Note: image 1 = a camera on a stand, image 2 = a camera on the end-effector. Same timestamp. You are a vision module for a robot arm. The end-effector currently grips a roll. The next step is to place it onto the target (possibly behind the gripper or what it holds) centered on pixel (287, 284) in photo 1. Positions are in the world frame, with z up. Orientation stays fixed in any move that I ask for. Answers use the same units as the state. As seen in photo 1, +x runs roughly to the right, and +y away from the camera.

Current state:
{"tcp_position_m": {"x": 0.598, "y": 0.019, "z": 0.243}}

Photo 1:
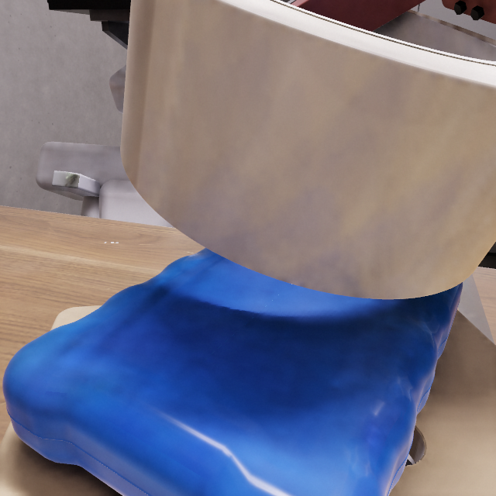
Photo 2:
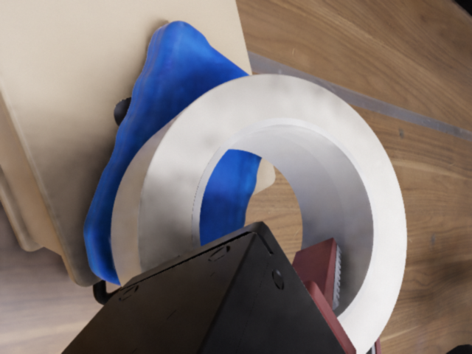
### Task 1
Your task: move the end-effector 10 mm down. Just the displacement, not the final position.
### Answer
{"x": 0.000, "y": 0.000, "z": -0.010}
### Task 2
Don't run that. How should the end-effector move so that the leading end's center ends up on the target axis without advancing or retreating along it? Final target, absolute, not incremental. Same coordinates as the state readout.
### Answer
{"x": 0.591, "y": -0.009, "z": 0.243}
